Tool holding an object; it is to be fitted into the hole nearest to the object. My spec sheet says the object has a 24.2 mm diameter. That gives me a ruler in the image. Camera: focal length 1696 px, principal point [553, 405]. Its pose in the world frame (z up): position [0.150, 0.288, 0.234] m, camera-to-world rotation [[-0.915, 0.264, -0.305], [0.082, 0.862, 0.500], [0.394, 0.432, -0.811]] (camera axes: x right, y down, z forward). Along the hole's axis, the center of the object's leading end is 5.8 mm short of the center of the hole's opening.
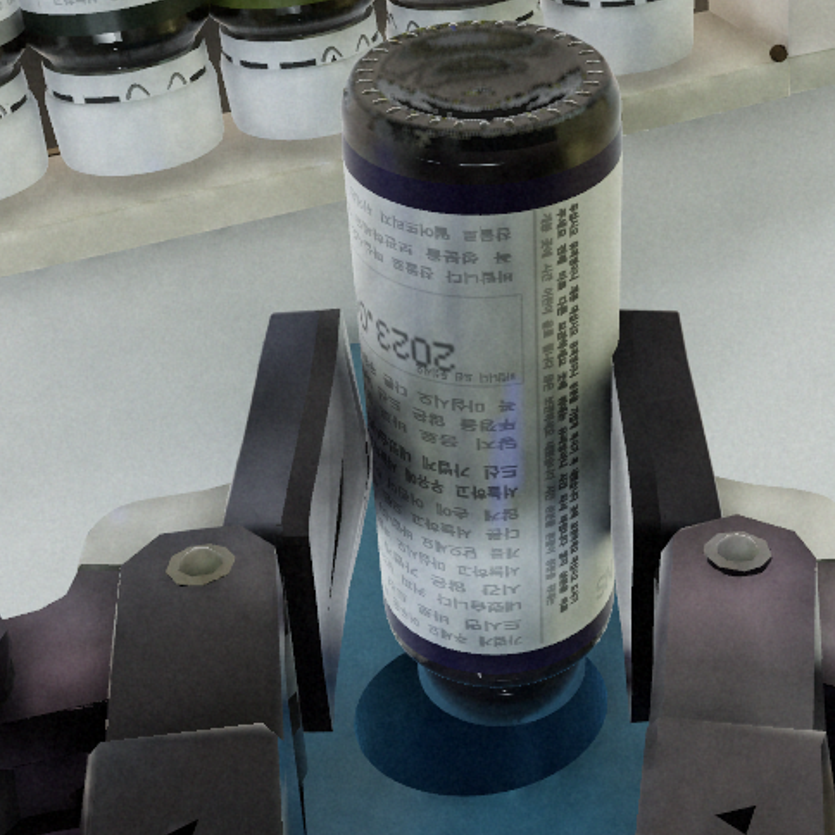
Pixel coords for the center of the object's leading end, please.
[501, 663]
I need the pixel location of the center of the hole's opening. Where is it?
[480, 706]
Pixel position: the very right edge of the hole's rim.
[606, 689]
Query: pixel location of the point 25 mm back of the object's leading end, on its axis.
[495, 485]
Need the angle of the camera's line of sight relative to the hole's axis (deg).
50
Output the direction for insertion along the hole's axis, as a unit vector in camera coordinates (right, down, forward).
[0.08, 0.86, 0.50]
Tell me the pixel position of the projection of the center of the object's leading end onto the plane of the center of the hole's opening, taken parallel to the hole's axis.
[506, 704]
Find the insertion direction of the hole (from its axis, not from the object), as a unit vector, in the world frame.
[0.00, 1.00, 0.00]
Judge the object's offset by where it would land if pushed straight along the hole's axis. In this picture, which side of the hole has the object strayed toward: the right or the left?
It has strayed toward the right.
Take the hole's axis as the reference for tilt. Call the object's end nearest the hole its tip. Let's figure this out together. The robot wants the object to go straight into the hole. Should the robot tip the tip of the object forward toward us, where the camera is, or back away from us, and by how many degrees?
Forward toward us, 7 degrees.
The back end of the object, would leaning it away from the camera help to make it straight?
Yes
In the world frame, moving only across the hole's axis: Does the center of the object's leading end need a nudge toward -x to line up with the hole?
no
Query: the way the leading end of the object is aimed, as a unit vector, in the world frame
[0.02, 0.99, -0.13]
